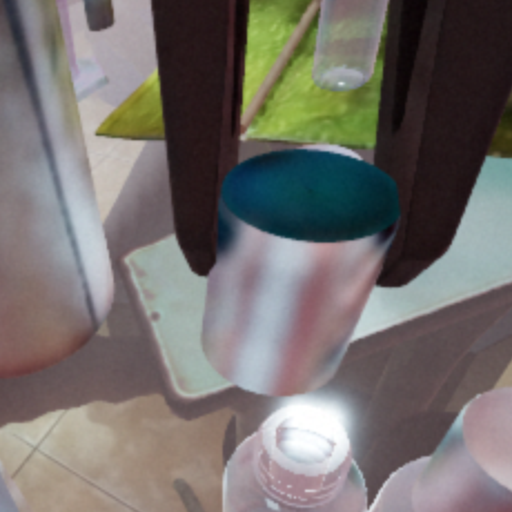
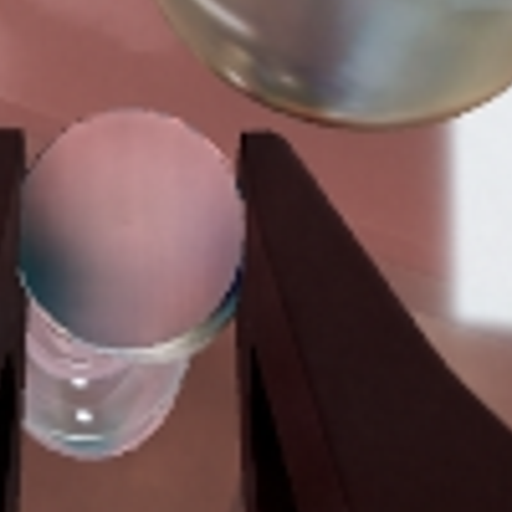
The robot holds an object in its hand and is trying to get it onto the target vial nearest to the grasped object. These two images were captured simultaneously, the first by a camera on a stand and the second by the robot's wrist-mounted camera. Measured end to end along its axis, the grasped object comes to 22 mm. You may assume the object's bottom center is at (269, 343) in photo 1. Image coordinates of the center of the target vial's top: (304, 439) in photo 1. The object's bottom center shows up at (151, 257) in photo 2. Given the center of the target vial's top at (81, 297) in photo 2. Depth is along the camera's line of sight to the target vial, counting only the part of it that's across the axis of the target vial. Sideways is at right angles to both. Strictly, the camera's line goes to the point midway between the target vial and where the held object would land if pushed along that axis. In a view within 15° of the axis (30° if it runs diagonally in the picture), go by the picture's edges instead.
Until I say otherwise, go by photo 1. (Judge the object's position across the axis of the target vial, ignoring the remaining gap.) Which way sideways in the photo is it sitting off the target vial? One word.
left
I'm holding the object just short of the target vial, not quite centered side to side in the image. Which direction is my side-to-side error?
Leftward.
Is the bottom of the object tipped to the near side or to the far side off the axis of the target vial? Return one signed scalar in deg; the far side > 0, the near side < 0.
-5
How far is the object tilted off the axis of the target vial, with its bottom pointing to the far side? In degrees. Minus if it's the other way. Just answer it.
-5
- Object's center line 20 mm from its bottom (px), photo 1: (304, 206)
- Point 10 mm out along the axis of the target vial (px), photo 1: (312, 403)
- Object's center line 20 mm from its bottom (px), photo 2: (130, 230)
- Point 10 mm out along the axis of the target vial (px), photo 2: (78, 280)
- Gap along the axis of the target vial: 22.1 mm
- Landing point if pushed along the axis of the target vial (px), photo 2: (147, 298)
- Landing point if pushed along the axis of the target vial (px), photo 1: (259, 432)
